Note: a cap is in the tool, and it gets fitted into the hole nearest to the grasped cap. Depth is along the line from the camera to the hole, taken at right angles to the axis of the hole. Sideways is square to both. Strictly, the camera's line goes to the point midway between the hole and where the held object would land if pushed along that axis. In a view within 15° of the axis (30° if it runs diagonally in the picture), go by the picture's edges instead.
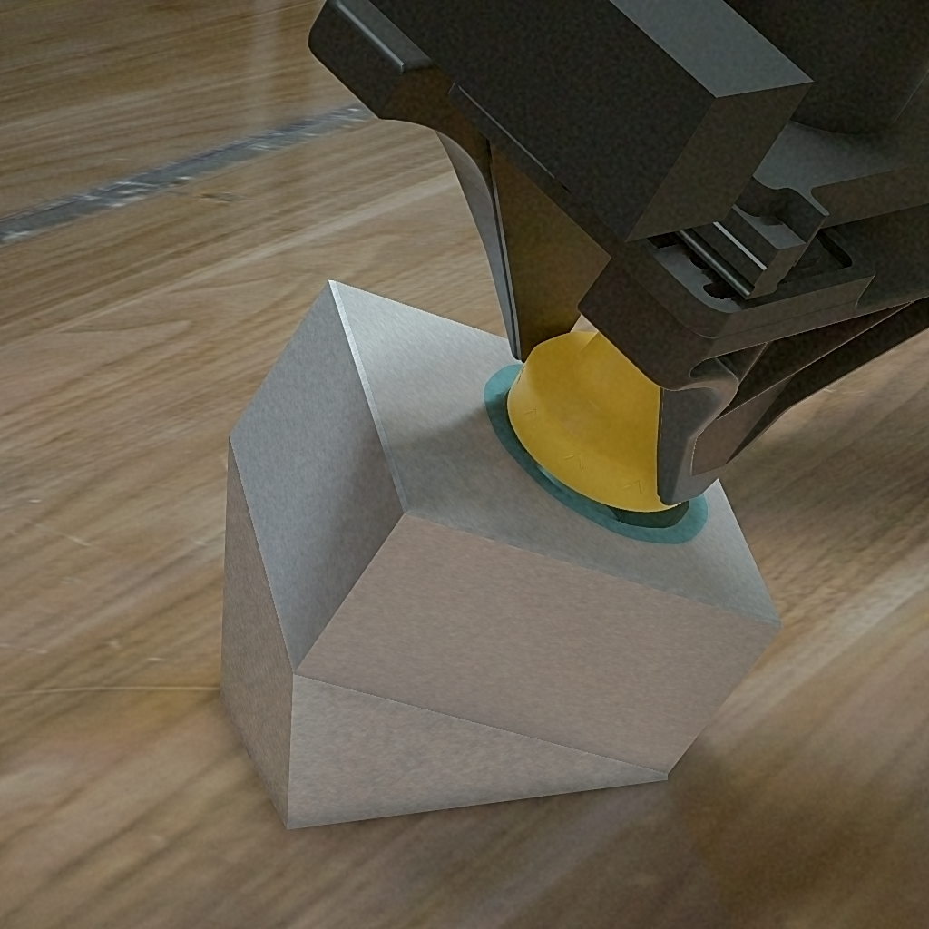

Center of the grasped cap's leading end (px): x=601, y=438
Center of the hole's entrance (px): x=596, y=452
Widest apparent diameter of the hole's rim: 216 px
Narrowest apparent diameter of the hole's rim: 98 px
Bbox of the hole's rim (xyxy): [503, 379, 688, 527]
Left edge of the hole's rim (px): x=508, y=388
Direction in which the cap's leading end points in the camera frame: [-0.40, 0.71, 0.58]
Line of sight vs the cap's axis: 56 degrees
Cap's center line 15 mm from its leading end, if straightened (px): x=642, y=381
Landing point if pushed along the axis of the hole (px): x=593, y=450
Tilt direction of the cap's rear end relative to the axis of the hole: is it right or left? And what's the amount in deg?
Left, 4 degrees
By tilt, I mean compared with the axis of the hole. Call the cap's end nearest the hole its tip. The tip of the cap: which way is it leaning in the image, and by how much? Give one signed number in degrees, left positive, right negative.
-4°
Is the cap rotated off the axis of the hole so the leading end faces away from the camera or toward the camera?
Away
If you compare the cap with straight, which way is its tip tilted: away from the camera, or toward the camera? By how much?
Away from the camera, 7 degrees
